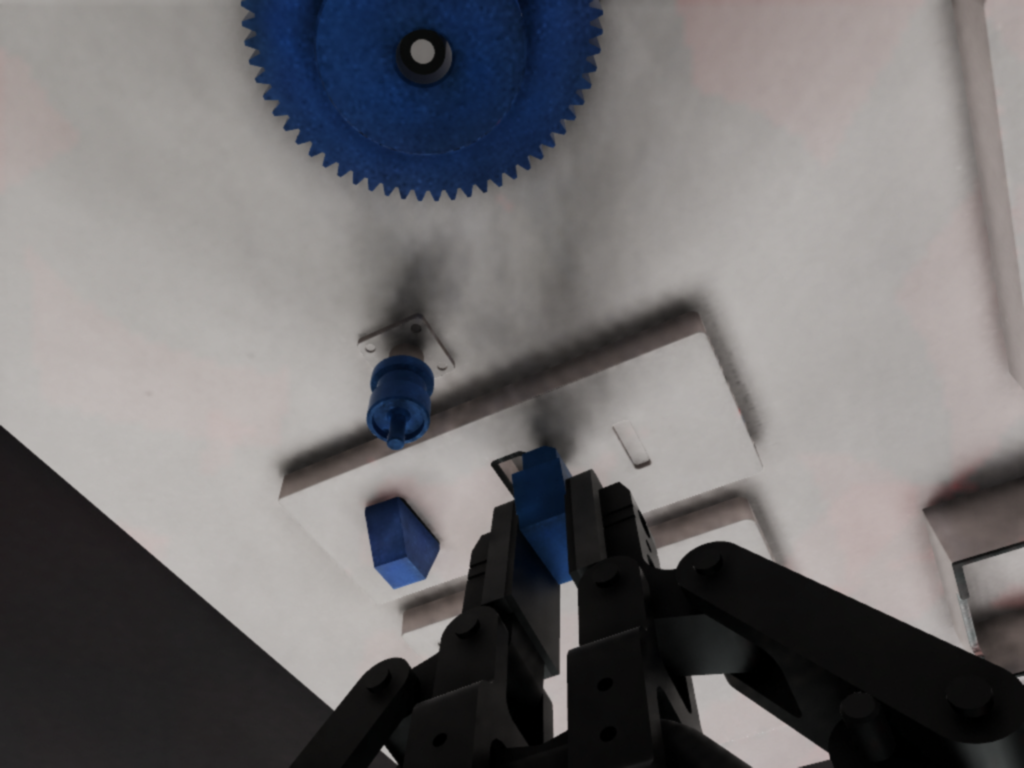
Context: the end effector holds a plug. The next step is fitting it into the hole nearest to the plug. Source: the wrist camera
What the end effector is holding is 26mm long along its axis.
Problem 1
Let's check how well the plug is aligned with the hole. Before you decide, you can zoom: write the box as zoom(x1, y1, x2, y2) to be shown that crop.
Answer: zoom(450, 380, 720, 650)
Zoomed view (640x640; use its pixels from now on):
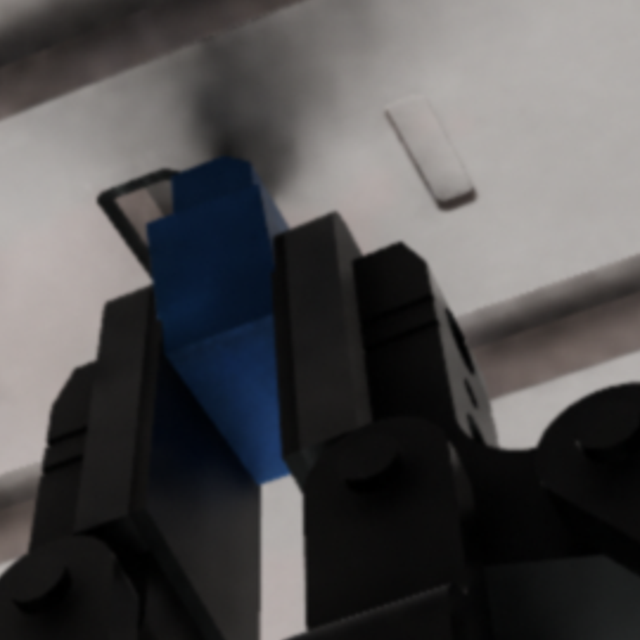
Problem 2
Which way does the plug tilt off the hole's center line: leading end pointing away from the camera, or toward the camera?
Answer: away
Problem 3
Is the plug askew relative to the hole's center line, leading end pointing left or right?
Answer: left
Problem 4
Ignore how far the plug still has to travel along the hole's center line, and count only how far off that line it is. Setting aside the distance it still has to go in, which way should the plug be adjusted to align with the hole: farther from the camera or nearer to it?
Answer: Farther
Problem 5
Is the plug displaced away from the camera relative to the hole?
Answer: No
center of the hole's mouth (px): [190, 239]
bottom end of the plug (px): [239, 216]
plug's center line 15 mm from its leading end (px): [254, 318]
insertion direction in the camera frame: [-0.03, -0.62, 0.78]
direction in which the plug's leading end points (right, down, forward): [-0.06, -0.59, 0.81]
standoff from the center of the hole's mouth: 5 mm
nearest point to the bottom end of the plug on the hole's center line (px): [192, 272]
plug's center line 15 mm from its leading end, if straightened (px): [250, 323]
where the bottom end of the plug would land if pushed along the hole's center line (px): [236, 183]
